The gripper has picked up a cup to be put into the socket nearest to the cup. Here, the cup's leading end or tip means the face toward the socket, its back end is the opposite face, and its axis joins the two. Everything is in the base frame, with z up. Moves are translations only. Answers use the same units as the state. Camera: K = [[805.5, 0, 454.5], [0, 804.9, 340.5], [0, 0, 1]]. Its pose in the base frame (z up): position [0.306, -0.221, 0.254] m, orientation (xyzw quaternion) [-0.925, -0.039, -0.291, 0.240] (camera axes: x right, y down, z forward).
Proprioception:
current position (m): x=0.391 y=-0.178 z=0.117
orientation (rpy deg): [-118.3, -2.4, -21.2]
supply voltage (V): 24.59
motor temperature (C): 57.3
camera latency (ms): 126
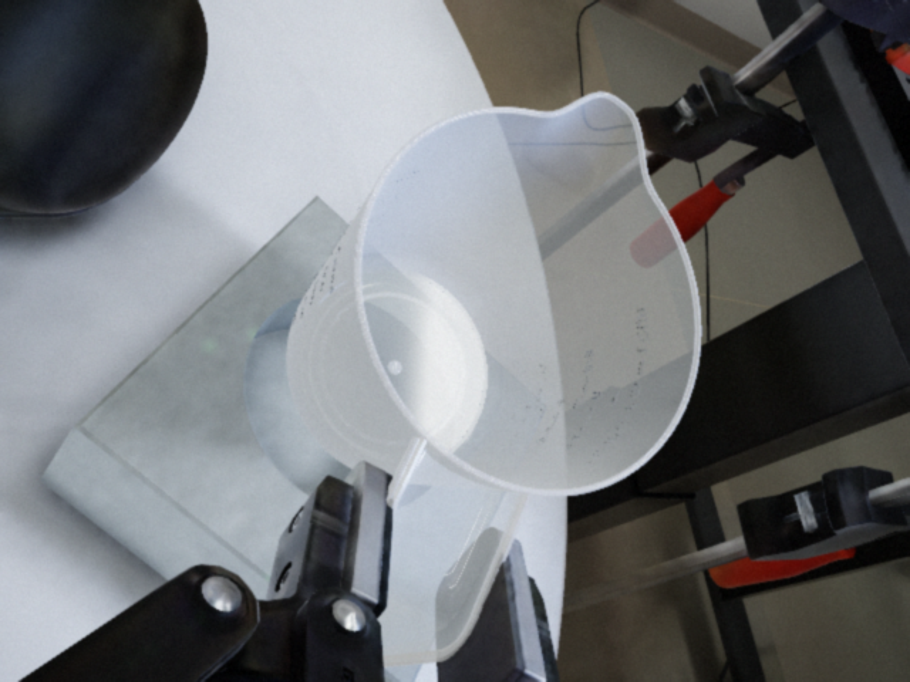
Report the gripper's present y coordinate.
-0.178
